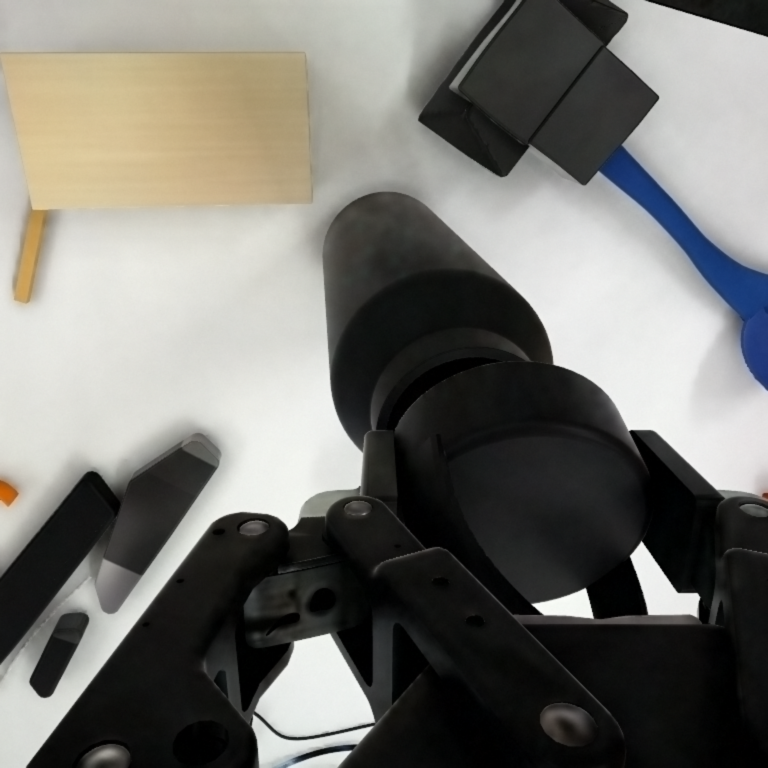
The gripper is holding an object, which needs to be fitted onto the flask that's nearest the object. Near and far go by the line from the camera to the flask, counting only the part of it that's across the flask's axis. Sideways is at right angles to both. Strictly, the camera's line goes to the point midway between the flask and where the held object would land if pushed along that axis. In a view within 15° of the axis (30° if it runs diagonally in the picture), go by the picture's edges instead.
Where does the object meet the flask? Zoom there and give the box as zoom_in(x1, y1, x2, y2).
zoom_in(210, 250, 670, 710)
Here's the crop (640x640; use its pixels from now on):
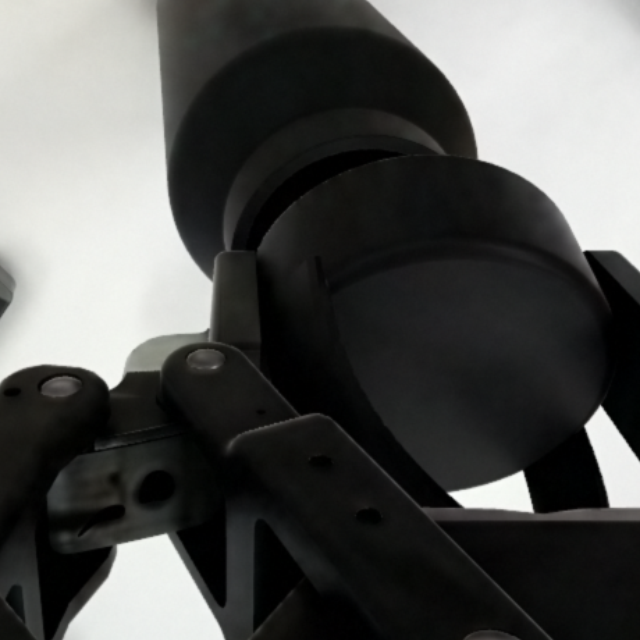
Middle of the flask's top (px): (359, 257)
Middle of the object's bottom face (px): (410, 288)
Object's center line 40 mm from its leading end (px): (454, 470)
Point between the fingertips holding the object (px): (408, 288)
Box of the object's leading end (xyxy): [247, 152, 576, 399]
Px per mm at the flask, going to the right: 5.0
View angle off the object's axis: 43°
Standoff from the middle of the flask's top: 16.3 mm
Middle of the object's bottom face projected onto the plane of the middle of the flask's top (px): (388, 248)
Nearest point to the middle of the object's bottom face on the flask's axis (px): (378, 298)
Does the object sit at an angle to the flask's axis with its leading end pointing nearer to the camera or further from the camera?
Nearer
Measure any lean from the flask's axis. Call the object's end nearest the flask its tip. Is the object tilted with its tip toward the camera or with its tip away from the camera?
It's tilted 9° with its tip toward the camera.
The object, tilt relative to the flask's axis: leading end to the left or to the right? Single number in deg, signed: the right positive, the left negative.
10
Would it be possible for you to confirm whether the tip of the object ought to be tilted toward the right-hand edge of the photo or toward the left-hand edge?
It ought to be tilted toward the left-hand edge.
